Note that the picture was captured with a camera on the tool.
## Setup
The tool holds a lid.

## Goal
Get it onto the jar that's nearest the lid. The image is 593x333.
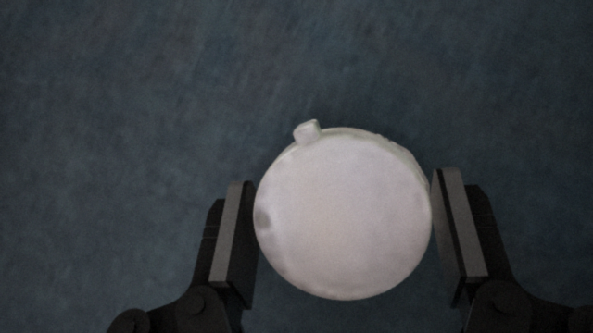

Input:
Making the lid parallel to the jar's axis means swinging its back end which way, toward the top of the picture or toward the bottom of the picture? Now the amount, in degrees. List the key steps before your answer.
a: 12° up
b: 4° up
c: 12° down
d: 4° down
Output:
Leading end at (341, 206)
10 mm back along its center line: (340, 219)
If it were straight, that would be at (340, 212)
The difference has a component of 7.0 px toward the bottom of the picture
At about 3.29 px/mm, that's 7.0 / 3.29 = 2.1 mm
Its back end leans asin(2.1 / 10) = 12° that way, so its leading end points toward the top of the picture
Answer: a
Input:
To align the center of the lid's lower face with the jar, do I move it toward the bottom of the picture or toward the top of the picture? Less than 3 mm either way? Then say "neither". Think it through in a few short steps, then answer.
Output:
Leading end at (341, 206), jar at (358, 201)
Gap along the axis ≈ 17.3 mm
Pushed straight on, it lands at (343, 199)
Its miss has a component of 1.5 px toward the top of the picture
Scale that way ≈ 2.7 px/mm
Offset = 1.5 / 2.7 = 0.6 mm
Answer: neither
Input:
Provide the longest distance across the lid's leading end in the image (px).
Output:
163 px
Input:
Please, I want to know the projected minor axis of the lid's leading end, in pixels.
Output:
151 px
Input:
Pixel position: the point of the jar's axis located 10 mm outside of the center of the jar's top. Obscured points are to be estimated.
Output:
(358, 205)
